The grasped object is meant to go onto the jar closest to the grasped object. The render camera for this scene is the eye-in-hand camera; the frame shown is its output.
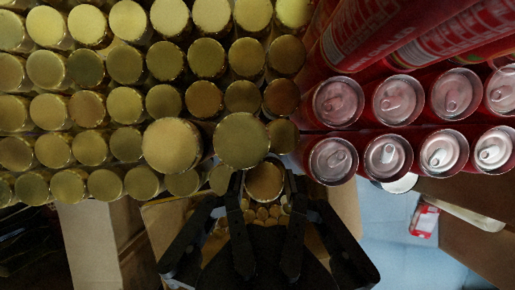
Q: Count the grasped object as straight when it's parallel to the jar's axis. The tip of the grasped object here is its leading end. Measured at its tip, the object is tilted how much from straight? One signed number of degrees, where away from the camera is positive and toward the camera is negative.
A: +29.9°

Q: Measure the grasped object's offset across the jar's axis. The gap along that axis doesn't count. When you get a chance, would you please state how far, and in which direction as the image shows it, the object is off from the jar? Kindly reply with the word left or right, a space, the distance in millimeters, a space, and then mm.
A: left 11 mm

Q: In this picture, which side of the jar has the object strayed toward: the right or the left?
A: It has strayed toward the left.

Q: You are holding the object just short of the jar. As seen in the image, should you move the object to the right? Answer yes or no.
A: Yes
